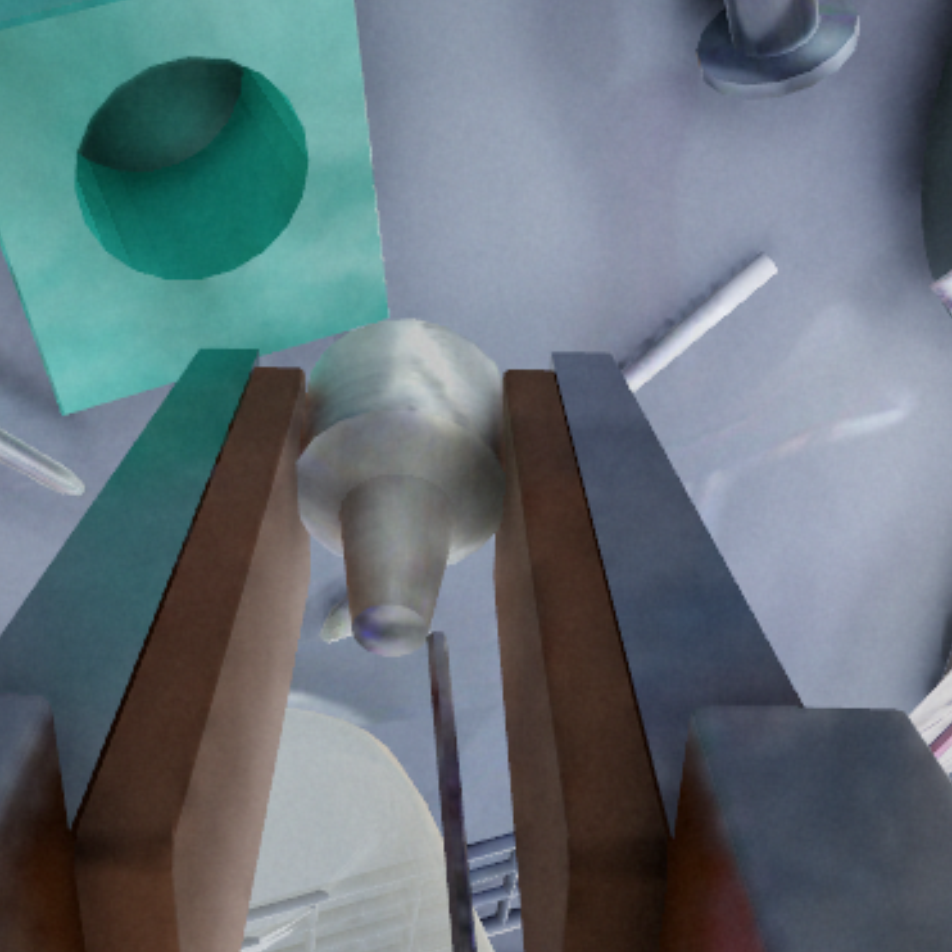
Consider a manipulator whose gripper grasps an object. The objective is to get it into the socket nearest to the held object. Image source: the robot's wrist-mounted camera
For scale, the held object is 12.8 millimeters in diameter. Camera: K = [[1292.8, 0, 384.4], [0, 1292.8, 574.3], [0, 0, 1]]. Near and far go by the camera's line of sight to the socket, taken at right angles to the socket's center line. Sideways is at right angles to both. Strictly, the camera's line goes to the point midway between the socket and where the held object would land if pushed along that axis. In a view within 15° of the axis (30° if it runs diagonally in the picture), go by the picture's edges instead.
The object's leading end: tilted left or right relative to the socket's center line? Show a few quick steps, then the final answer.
Leading end at (406, 403)
30 mm back along its center line: (378, 787)
If it were straight, that would be at (621, 760)
The difference has a component of 222.5 px left
At about 20.57 px/mm, that's 222.5 / 20.57 = 10.8 mm
Its back end leans asin(10.8 / 30) = 21° that way, so its leading end points right
Answer: Right

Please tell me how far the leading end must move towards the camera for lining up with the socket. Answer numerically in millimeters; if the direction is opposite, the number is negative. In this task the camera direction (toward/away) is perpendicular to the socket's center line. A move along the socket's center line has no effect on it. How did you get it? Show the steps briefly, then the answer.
Leading end at (406, 403), socket at (194, 175)
Gap along the axis ≈ 19.3 mm
Pushed straight in, it lands at (314, 252)
Its miss has a component of 126.5 px away from the camera
Scale that way ≈ 12.3 px/mm
Offset = 126.5 / 12.3 = 10.3 mm
Answer: 10.3

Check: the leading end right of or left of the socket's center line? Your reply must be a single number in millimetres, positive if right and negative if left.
4.7

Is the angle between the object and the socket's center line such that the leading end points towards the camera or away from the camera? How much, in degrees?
10° away
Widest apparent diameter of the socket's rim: 239 px
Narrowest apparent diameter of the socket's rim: 218 px
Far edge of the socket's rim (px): (247, 263)
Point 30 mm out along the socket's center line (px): (332, 439)
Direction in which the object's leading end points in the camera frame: [0.06, -0.71, 0.70]
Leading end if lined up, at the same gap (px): (275, 329)
